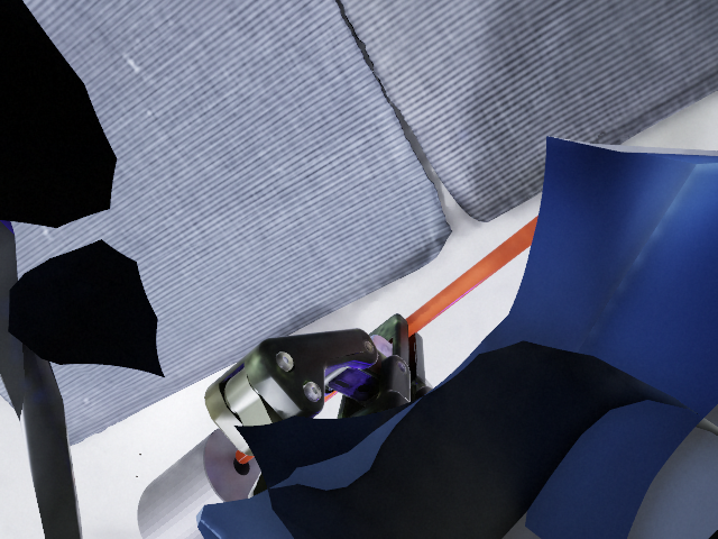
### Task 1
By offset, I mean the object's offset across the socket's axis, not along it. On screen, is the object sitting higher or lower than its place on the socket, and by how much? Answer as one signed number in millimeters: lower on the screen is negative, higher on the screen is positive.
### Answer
+3.9 mm
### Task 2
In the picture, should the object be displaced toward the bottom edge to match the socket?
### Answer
Yes
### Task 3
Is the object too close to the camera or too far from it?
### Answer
Too far
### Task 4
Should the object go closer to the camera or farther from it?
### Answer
Closer
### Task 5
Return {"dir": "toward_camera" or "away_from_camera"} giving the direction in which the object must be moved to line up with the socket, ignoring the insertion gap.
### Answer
{"dir": "toward_camera"}
